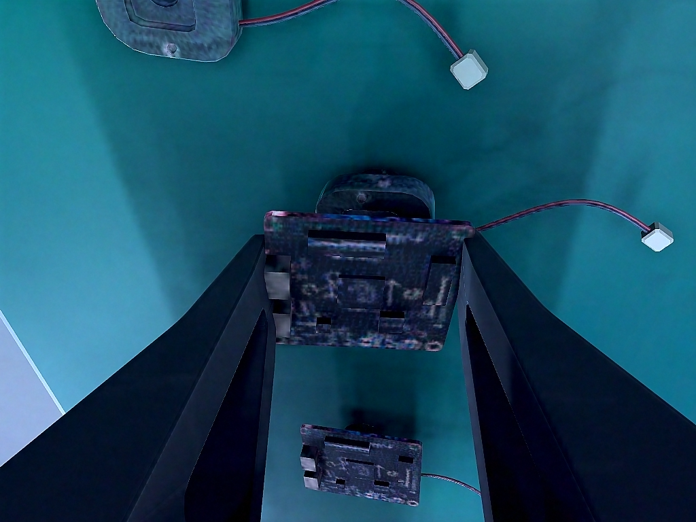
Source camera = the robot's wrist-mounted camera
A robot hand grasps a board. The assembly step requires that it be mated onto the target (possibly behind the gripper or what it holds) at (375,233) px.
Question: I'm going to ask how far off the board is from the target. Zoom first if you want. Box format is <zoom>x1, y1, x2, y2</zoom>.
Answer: <zoom>130, 160, 460, 490</zoom>
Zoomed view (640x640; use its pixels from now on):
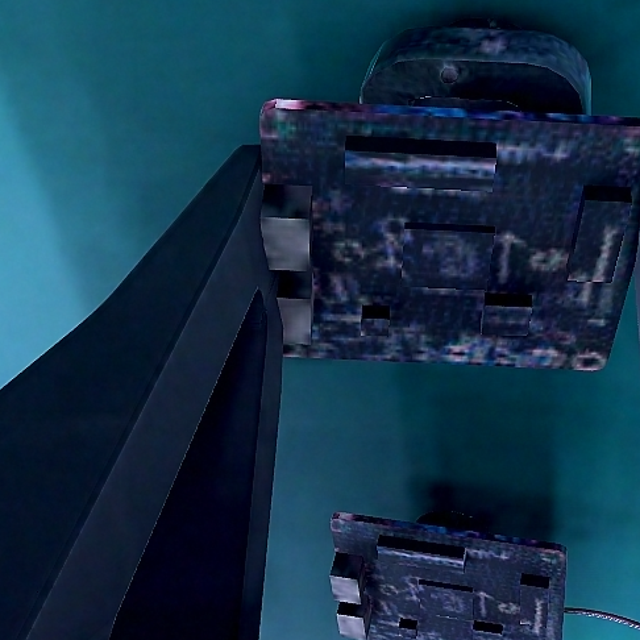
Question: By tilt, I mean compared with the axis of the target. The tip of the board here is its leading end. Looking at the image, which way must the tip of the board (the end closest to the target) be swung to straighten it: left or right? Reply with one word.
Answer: right
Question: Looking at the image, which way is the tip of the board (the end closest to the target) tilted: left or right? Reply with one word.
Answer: left
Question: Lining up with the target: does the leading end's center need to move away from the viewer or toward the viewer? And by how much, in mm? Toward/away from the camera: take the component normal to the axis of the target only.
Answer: 0 mm
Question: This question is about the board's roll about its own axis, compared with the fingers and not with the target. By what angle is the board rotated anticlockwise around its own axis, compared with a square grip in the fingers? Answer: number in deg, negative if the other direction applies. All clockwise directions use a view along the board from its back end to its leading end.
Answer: -6.5
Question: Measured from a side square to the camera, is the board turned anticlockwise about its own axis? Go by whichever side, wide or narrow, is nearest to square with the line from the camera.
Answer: No
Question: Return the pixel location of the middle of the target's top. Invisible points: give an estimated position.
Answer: (476, 143)
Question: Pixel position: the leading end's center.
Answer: (451, 240)
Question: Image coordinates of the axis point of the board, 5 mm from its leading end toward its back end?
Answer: (451, 277)
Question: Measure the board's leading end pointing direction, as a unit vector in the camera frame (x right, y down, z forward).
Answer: [0.01, -0.72, 0.69]
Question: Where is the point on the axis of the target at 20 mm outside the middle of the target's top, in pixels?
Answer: (444, 272)
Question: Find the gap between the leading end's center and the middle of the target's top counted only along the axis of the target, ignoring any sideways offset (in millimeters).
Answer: 15 mm
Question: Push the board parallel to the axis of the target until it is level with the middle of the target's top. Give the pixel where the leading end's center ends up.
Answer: (475, 144)
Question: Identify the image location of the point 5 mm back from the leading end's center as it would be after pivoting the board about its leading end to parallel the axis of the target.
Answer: (442, 275)
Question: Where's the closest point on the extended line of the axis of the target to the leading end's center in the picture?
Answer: (452, 239)
